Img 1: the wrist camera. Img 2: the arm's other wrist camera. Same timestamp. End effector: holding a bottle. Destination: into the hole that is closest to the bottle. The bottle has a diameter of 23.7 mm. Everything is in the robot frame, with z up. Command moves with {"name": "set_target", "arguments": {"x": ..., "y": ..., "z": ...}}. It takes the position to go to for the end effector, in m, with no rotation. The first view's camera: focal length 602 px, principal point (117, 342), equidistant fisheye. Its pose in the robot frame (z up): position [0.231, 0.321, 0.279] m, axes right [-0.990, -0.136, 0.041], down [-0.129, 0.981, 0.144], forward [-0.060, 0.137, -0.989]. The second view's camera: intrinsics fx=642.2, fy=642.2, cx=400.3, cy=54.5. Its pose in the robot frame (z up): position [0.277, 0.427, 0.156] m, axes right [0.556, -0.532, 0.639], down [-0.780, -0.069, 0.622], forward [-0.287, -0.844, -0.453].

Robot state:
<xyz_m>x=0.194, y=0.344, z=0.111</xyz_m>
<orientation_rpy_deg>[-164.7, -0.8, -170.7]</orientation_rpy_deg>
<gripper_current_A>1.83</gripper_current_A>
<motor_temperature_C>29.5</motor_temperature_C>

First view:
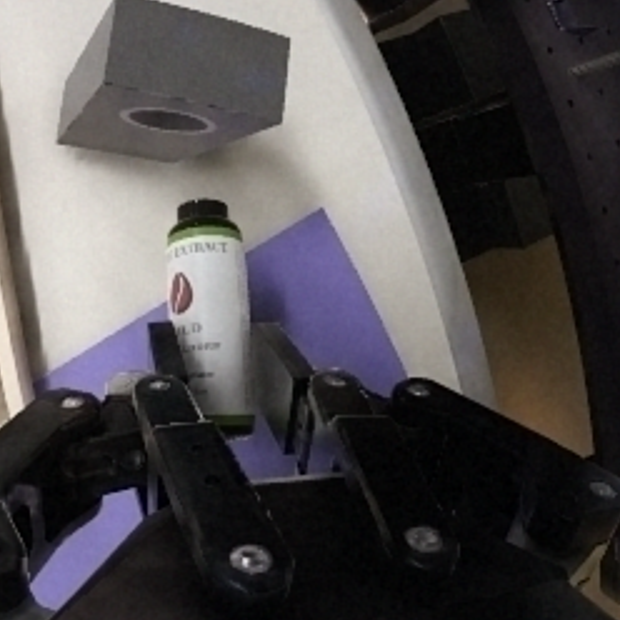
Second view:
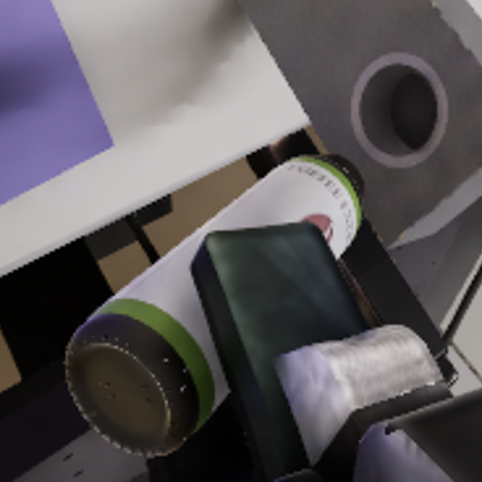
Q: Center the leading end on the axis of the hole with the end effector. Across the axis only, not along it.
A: {"name": "set_target", "arguments": {"x": 0.207, "y": 0.344, "z": 0.099}}
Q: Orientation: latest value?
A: [-164.7, -0.8, -170.7]
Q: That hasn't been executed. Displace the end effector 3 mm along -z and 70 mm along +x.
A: {"name": "set_target", "arguments": {"x": 0.264, "y": 0.344, "z": 0.108}}
